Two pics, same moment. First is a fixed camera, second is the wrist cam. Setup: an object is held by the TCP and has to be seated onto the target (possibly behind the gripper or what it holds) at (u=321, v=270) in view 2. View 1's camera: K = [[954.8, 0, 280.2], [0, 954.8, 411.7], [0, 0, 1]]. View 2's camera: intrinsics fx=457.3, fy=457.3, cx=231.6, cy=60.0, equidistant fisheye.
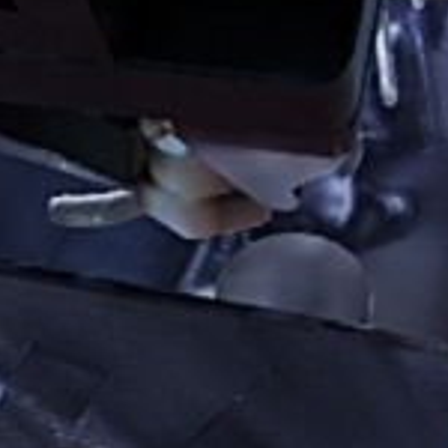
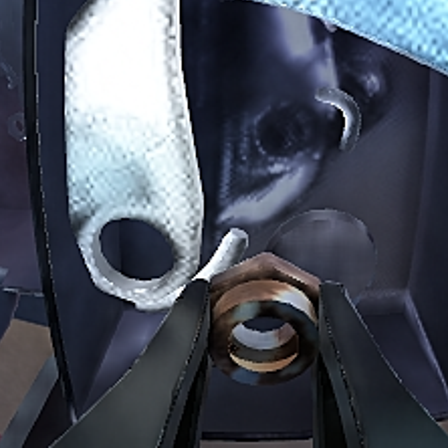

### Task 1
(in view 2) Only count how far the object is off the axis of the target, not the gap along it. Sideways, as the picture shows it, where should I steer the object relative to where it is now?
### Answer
Further right
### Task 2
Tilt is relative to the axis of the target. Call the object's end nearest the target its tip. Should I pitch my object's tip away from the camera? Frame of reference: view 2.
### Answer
No.
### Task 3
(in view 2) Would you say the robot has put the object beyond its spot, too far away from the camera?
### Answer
No
